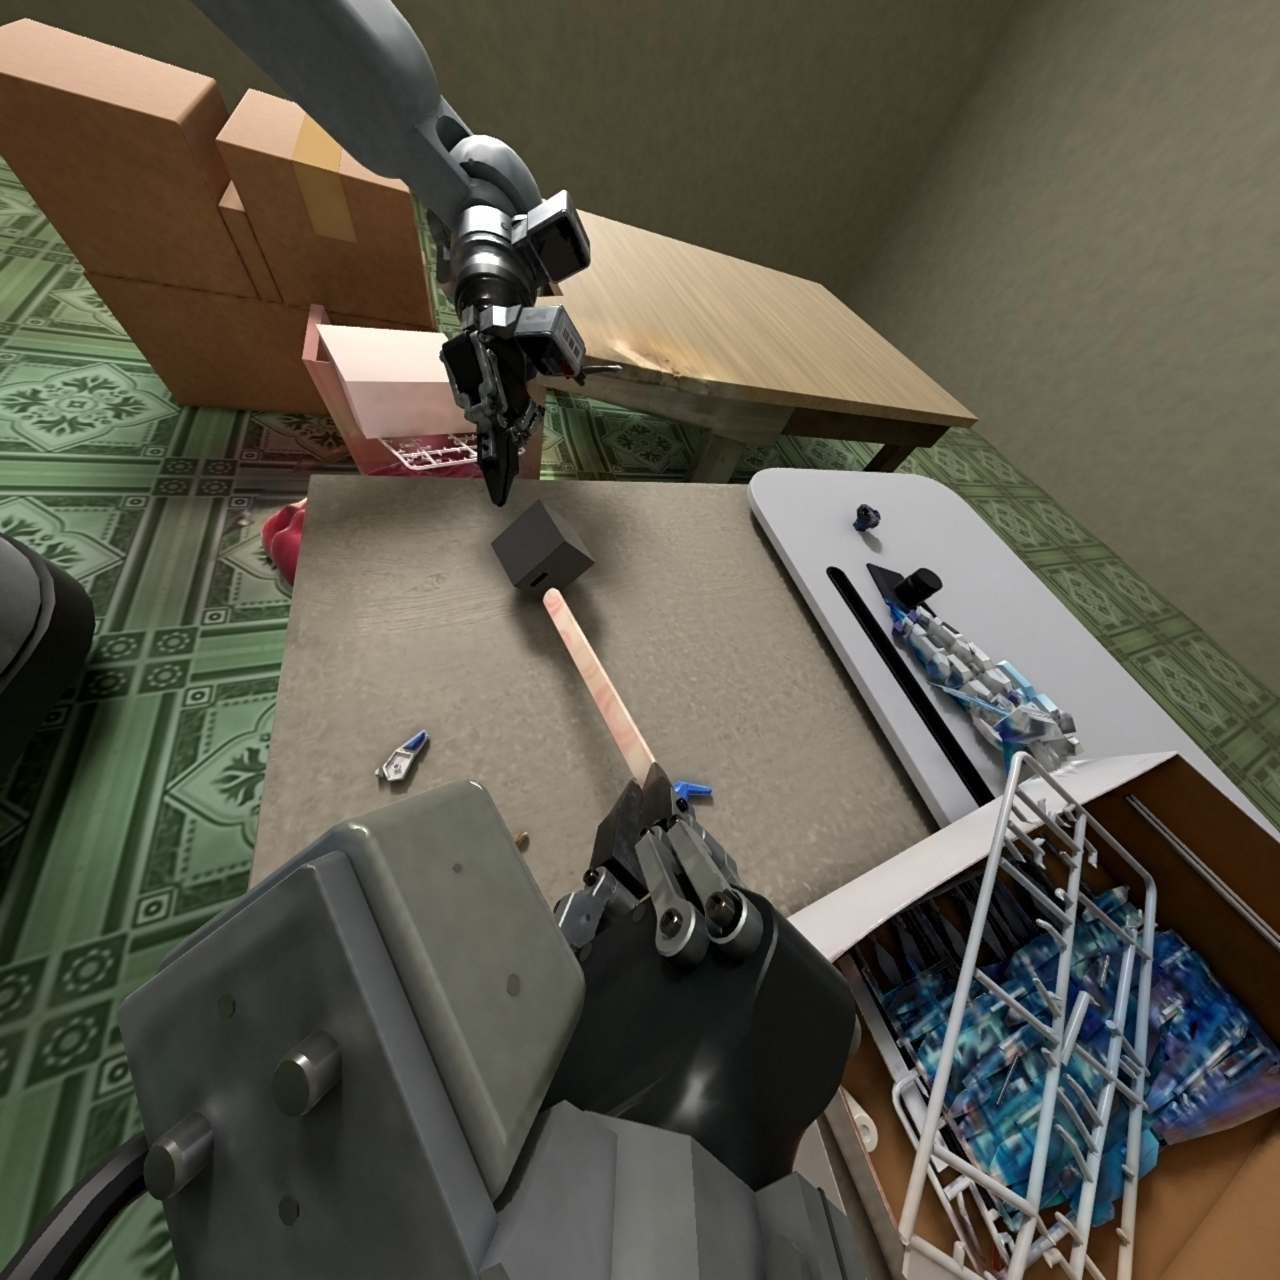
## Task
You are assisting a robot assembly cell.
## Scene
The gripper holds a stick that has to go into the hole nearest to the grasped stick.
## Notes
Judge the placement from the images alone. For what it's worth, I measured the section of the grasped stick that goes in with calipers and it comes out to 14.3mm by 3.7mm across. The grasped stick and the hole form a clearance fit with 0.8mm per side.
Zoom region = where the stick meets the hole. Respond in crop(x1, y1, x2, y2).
crop(480, 540, 590, 650)
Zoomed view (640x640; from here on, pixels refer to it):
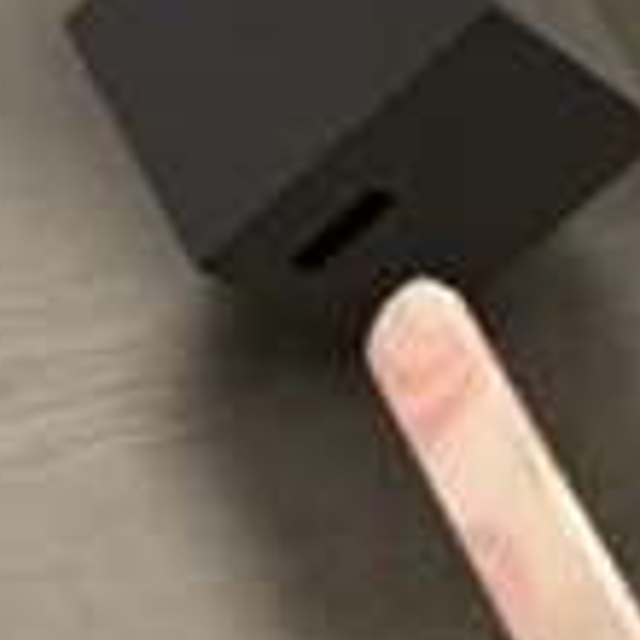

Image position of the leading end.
(399, 305)

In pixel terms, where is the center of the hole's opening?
(342, 231)

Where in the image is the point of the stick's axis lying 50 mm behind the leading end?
(542, 568)

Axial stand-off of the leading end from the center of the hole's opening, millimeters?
16.9 mm

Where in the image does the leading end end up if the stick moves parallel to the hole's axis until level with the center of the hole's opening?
(343, 207)

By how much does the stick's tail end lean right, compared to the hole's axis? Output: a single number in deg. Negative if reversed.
-1.0

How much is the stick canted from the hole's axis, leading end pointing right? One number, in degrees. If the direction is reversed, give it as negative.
1.0

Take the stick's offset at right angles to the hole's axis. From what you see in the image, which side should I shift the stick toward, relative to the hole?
The left

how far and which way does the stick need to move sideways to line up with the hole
1.7 mm left

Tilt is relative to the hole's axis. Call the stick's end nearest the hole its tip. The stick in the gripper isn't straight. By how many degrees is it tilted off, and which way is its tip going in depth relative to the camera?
15.6°, tip away from the camera

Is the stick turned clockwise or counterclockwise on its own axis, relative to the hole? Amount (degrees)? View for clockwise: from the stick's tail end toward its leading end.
Counterclockwise, 5.0°

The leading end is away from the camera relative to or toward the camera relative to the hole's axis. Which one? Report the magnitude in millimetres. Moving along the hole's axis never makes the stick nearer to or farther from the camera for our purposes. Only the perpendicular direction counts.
Toward, 4.7 mm

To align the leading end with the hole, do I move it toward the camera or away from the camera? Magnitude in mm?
Away, 4.7 mm

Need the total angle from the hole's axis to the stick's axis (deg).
15.6°
